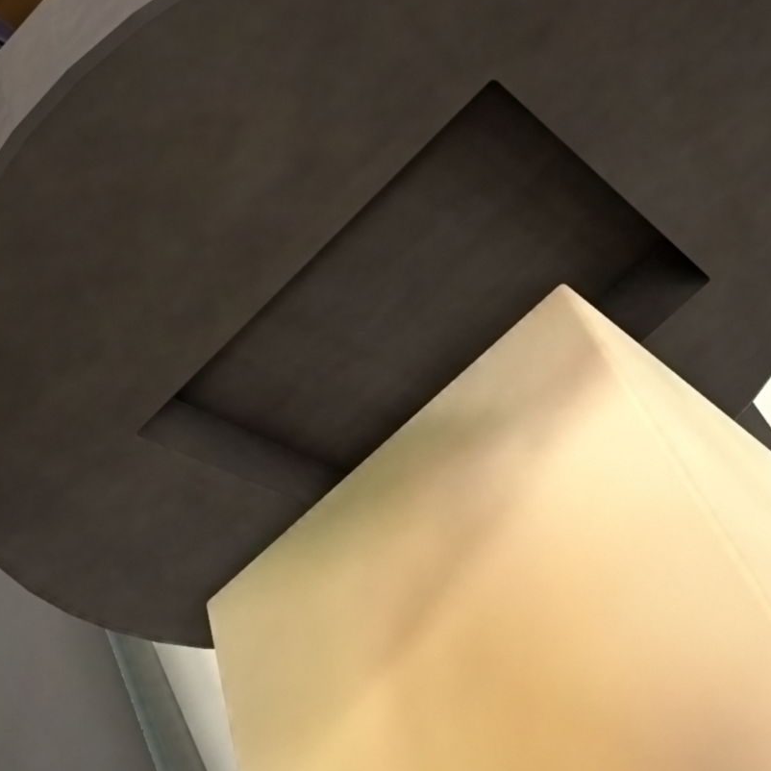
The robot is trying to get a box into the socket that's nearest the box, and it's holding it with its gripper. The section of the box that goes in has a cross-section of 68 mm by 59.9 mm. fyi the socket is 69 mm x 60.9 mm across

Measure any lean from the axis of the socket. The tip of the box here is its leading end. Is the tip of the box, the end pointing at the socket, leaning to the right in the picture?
Yes

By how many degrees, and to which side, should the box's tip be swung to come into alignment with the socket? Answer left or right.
3 degrees, left

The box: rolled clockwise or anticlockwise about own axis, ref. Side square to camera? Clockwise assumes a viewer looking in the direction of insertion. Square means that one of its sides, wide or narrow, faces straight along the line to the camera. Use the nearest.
Anticlockwise

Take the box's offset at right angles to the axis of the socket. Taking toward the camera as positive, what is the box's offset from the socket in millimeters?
-18.6 mm

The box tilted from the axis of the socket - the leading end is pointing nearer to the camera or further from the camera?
Further

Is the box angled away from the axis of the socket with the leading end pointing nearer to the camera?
No

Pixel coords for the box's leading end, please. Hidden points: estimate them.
(508, 523)

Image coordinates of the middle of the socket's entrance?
(445, 350)

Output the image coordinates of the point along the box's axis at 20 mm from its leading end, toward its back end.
(558, 631)

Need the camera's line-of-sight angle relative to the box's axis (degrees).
53°

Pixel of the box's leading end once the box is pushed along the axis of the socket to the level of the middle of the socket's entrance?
(459, 430)

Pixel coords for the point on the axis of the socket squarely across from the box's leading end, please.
(497, 444)

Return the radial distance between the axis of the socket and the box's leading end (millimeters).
19.0 mm
